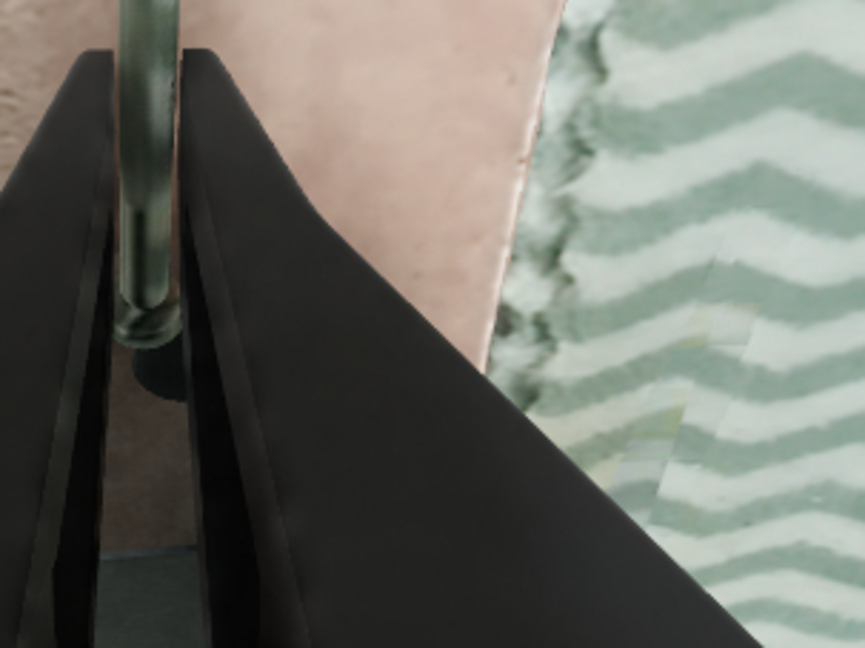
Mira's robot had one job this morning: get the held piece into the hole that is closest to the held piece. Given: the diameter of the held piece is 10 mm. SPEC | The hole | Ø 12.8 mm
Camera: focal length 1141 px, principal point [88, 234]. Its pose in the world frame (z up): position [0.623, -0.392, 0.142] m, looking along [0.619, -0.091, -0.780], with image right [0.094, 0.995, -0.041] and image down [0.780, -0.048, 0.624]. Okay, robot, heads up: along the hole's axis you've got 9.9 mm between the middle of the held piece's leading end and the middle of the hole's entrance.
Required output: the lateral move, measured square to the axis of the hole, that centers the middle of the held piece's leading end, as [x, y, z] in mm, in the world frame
[0.6, 5.3, -2.0]

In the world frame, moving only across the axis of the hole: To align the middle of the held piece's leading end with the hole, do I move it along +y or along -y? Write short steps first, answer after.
Move right ≈ 5.2 mm, along [0.12, 0.99, 0.07]
Move to the far side ≈ 2.4 mm, along [0.01, 0.07, -1.00]
y: 5.2 × 0.99 + 2.4 × 0.07 = 5.3 mm
So: +y

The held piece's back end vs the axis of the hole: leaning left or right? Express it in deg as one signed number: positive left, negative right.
2

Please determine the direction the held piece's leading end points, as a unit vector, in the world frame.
[0.98, -0.07, -0.20]

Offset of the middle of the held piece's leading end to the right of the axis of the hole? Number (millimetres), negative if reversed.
-5.2

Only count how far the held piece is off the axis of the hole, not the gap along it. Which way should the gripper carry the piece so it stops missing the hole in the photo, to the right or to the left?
It should carry it to the right.

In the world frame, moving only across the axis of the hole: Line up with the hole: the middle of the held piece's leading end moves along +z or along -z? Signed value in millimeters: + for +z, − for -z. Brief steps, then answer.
Move right ≈ 5.2 mm, along [0.12, 0.99, 0.07]
Move to the far side ≈ 2.4 mm, along [0.01, 0.07, -1.00]
z: 5.2 × 0.07 + 2.4 × -1.0 = -2.0 mm
So: -2.0

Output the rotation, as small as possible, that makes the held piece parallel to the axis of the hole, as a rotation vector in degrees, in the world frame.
[-1, -12, -2]

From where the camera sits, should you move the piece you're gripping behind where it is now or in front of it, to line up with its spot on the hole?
Behind

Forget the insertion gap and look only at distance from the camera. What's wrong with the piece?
Too close to the camera.

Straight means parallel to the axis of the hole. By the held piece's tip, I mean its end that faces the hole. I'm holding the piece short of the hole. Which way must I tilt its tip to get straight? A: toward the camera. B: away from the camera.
A
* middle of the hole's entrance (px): [180, 365]
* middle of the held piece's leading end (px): [143, 319]
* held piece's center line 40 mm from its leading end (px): [147, 83]
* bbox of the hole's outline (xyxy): [131, 331, 229, 401]
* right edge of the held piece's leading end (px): [183, 322]
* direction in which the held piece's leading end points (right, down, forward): [0.03, 0.64, 0.77]
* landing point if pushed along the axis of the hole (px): [139, 374]
